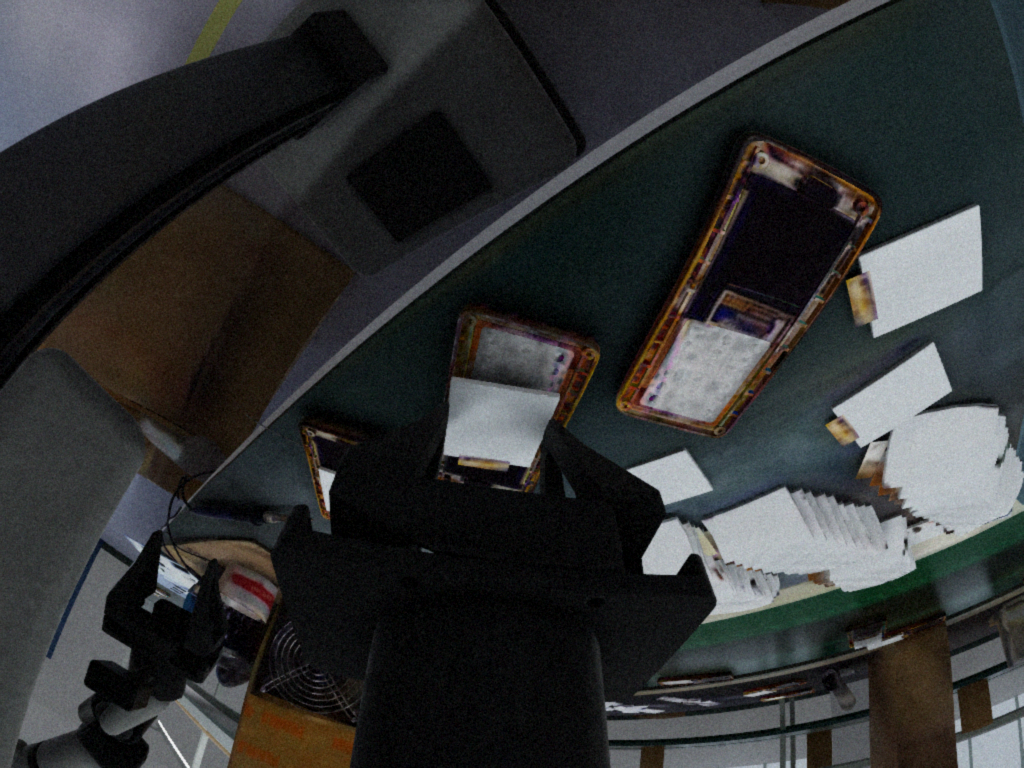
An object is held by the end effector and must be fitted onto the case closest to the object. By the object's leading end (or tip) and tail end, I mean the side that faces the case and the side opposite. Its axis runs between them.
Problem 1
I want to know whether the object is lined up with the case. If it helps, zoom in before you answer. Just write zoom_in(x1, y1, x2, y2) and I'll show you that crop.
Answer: zoom_in(220, 110, 710, 600)
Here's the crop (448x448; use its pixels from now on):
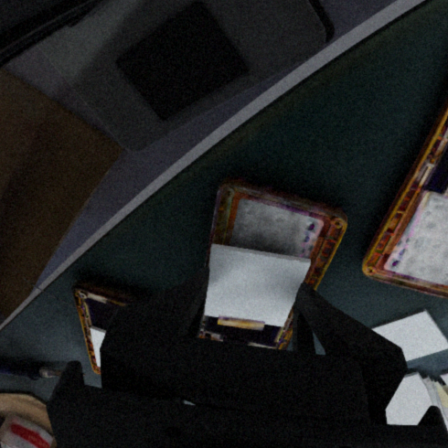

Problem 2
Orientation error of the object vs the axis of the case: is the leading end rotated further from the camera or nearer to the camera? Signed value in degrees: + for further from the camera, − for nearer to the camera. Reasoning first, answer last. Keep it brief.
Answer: Leading end at (252, 288)
10 mm back along its center line: (250, 306)
If it were straight, that would be at (248, 305)
The difference has a component of 1.5 px further from the camera
At about 1.33 px/mm, that's 1.5 / 1.33 = 1.1 mm
Its tail end leans asin(1.1 / 10) = 6° that way, so its leading end points nearer to the camera
So: -6

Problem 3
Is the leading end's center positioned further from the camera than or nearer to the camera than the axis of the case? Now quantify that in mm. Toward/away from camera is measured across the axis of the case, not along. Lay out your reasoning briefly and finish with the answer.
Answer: Leading end at (252, 288), case at (255, 291)
Gap along the axis ≈ 7.5 mm
Pushed straight on, it lands at (254, 276)
Its miss has a component of 15.0 px nearer to the camera
Scale that way ≈ 1.32 px/mm
Offset = 15.0 / 1.32 = 11.4 mm
So: nearer, 11.4 mm

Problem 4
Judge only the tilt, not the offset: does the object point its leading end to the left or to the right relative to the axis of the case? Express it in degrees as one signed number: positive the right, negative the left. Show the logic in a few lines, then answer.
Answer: Leading end at (252, 288)
10 mm back along its center line: (250, 306)
If it were straight, that would be at (248, 305)
The difference has a component of 2.1 px to the right
At about 2.24 px/mm, that's 2.1 / 2.24 = 0.9 mm
Its tail end leans asin(0.9 / 10) = 5° that way, so its leading end points to the left
So: -5
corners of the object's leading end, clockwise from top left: (211, 242), (311, 258), (283, 322), (204, 311)
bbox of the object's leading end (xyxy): [204, 242, 311, 322]
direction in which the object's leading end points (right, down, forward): [0.07, -0.79, 0.61]
